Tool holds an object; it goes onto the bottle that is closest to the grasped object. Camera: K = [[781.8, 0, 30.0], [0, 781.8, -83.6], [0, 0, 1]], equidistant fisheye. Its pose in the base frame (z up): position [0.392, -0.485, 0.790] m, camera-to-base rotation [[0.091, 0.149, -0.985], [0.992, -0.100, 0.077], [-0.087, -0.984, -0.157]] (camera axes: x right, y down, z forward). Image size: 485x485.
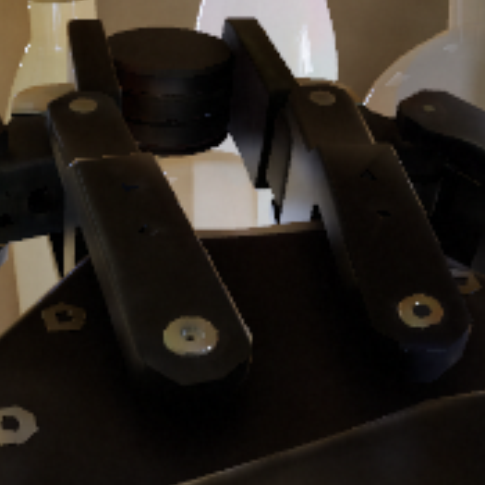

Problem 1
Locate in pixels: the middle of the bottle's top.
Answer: [203, 174]

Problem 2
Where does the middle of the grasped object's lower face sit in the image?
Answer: [162, 126]

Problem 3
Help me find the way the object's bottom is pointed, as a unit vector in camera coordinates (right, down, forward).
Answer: [0.00, 0.98, 0.18]

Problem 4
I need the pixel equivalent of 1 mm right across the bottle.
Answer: 4.4

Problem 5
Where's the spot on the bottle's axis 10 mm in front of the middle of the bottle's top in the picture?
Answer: [203, 135]

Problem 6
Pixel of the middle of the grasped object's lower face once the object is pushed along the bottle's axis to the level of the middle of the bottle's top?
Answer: [163, 175]

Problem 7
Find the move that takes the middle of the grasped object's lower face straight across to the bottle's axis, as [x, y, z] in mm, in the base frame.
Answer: [2.6, 8.6, 0.0]

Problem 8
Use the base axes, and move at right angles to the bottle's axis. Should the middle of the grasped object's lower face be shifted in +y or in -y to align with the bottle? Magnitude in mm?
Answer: +y, 8.6 mm

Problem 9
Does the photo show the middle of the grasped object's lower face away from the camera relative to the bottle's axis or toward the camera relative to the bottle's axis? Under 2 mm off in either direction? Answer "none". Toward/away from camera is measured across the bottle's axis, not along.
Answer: none

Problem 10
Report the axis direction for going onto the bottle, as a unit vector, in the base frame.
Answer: [0.00, 0.00, -1.00]

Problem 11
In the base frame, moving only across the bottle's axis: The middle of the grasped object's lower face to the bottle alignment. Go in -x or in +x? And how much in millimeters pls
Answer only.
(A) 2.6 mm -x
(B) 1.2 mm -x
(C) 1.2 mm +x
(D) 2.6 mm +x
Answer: D

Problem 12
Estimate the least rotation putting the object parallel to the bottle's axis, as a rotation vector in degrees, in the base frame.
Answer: [5, -2, 0]

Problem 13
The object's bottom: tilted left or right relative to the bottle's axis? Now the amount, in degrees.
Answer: left, 5°

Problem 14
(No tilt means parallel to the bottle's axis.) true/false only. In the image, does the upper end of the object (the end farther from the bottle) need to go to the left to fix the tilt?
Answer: true
